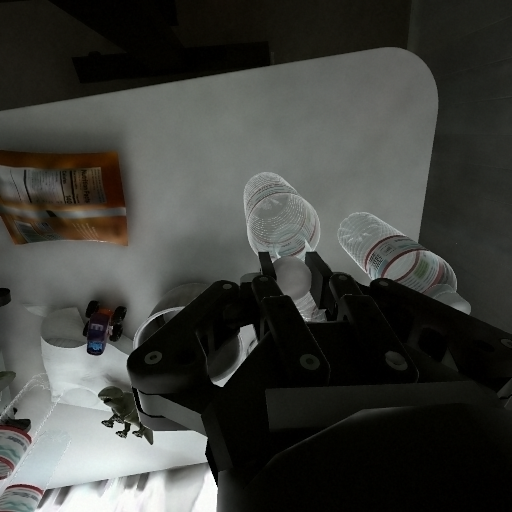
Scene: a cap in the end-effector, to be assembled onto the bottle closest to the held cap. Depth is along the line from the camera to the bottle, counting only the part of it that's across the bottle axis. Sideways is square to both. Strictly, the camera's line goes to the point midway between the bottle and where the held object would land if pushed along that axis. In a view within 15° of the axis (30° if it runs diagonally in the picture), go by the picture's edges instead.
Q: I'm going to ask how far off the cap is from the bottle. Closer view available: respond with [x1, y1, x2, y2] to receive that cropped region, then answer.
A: [220, 220, 320, 320]
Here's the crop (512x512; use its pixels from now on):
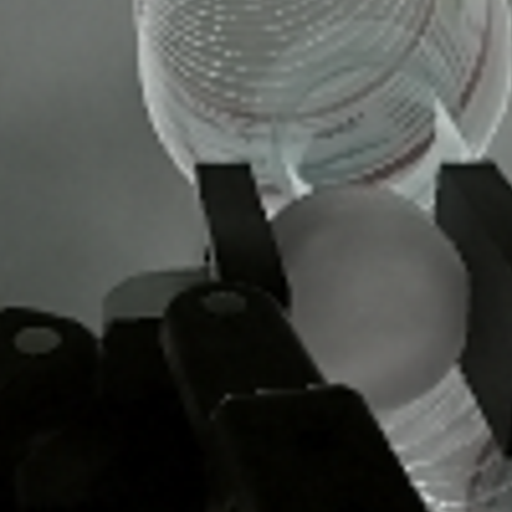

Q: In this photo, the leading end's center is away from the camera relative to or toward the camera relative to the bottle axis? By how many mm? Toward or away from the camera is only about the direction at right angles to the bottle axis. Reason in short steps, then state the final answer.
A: Leading end at (347, 287), bottle at (367, 145)
Gap along the axis ≈ 25.7 mm
Pushed straight on, it lands at (314, 196)
Its miss has a component of 26.8 px away from the camera
Scale that way ≈ 6.09 px/mm
Offset = 26.8 / 6.09 = 4.4 mm
So: Away, 4.4 mm

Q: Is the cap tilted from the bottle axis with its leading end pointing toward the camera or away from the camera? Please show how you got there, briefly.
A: If it were straight, the cap would be seen about 33° from end-on
It's seen about 22° from end-on
Its back end leans 33 - 22 = 11° toward the camera, so its leading end points away from the camera
So: Away

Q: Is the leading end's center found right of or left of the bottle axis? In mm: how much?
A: Left, 9.8 mm
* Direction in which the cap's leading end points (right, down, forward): [-0.07, -0.24, 0.97]
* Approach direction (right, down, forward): [-0.08, -0.44, 0.89]
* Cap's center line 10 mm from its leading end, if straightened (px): (363, 329)
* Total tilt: 12 deg
